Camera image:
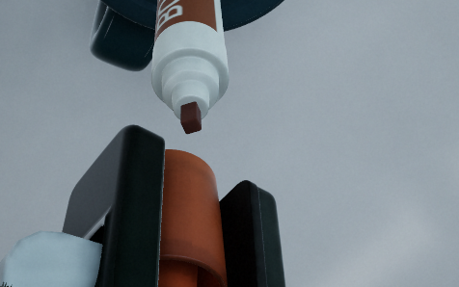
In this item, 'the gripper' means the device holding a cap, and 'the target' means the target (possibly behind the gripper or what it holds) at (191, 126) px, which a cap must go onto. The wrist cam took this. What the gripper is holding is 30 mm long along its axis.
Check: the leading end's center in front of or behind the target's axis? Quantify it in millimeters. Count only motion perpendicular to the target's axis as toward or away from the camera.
behind, 1.8 mm
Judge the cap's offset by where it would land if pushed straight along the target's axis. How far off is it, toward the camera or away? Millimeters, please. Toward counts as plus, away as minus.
-1.8 mm
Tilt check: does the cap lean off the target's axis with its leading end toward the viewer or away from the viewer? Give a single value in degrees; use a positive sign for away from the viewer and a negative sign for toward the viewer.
+1
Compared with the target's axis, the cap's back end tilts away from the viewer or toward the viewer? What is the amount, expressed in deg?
toward, 1°
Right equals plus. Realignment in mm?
4.4 mm
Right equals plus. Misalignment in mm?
-4.4 mm
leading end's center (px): [168, 185]
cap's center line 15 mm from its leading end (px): [167, 245]
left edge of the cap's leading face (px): [119, 185]
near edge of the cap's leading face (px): [168, 147]
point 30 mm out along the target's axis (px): [193, 236]
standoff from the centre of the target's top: 15.4 mm
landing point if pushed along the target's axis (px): [169, 133]
